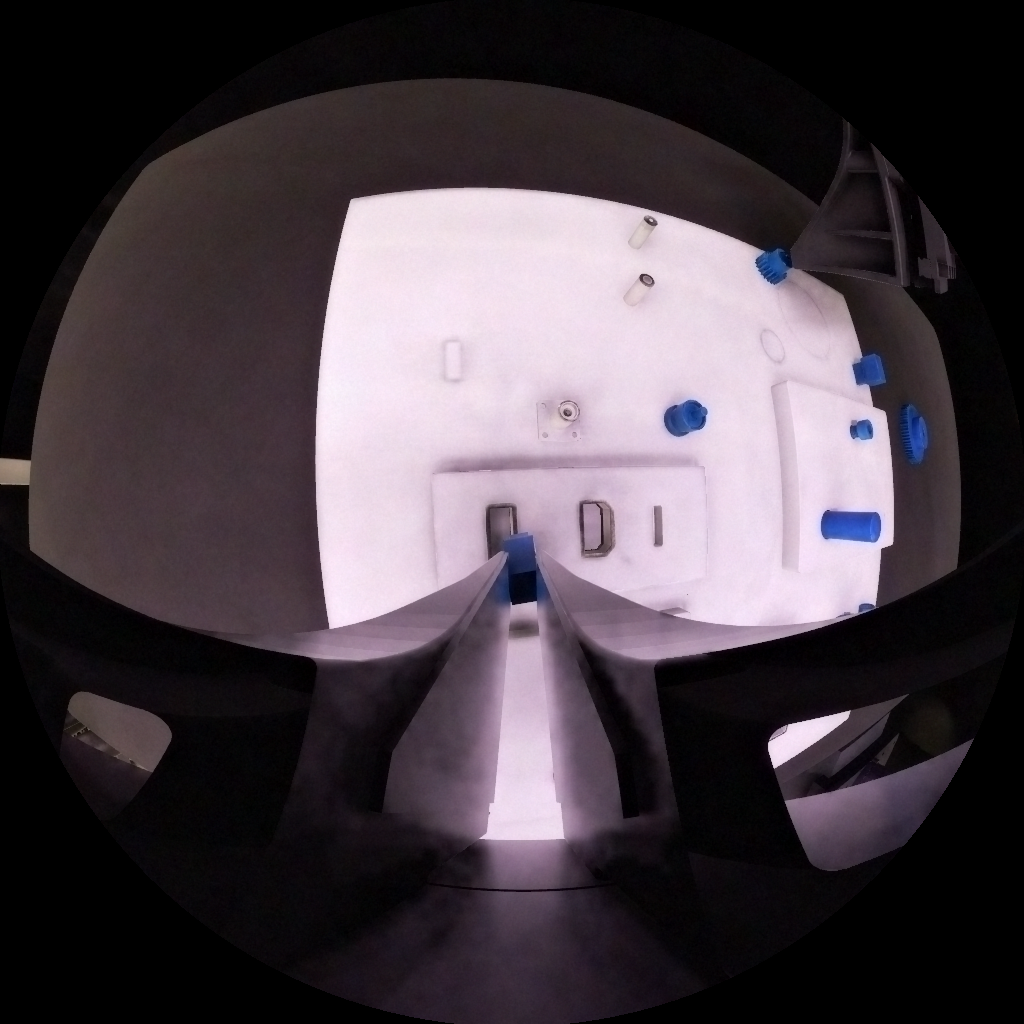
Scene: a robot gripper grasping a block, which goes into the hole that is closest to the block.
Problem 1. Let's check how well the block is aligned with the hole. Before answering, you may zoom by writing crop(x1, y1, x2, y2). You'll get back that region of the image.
crop(430, 460, 600, 630)
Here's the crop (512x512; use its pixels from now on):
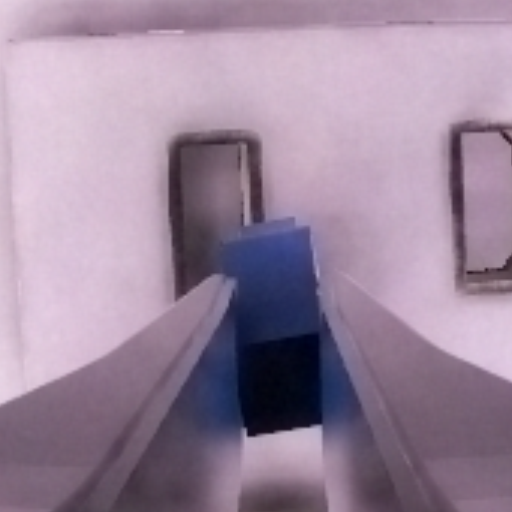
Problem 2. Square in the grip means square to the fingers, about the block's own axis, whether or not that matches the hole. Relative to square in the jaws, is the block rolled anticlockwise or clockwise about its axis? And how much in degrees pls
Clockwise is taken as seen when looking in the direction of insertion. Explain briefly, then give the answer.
Across its leading end, its midline runs from (254, 299) to (310, 289)
Square in the fingers, that would run from (254, 295) to (310, 293)
So it's rolled about 9° anticlockwise
Final answer: 9 degrees anticlockwise
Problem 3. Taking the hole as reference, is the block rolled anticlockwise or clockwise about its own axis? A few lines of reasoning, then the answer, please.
Across its leading end, its midline runs from (254, 299) to (310, 289)
Matched to the hole, that would run from (254, 295) to (310, 293)
So it's rolled about 9° anticlockwise
Final answer: Anticlockwise
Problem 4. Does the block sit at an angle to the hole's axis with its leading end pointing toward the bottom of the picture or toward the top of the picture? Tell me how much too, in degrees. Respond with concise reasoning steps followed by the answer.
Leading end at (282, 294)
20 mm back along its center line: (283, 361)
If it were straight, that would be at (313, 323)
The difference has a component of 37.5 px toward the bottom of the picture
At about 9.83 px/mm, that's 37.5 / 9.83 = 3.8 mm
Its tail end leans asin(3.8 / 20) = 11° that way, so its leading end points toward the top of the picture
Final answer: 11 degrees up
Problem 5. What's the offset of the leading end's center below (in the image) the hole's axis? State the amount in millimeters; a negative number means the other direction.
7.5
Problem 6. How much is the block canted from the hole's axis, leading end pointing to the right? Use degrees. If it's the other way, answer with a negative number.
8
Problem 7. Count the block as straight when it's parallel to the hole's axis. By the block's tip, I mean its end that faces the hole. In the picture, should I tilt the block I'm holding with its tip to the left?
Yes
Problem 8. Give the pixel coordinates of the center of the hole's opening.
(218, 226)
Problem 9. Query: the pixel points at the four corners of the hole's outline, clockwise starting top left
(178, 146), (247, 142), (256, 305), (188, 310)
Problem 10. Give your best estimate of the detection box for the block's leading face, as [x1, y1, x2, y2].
[239, 215, 323, 369]
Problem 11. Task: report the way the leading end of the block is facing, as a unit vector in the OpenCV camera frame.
[0.03, -0.21, 0.98]
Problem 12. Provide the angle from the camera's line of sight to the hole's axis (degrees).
7
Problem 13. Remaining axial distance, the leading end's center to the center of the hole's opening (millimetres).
Unclear from nearly end-on: about 5 to 19 mm. A side view would help.
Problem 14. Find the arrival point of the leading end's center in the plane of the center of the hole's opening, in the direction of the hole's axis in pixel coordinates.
(273, 286)
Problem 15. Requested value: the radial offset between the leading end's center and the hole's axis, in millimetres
10.2
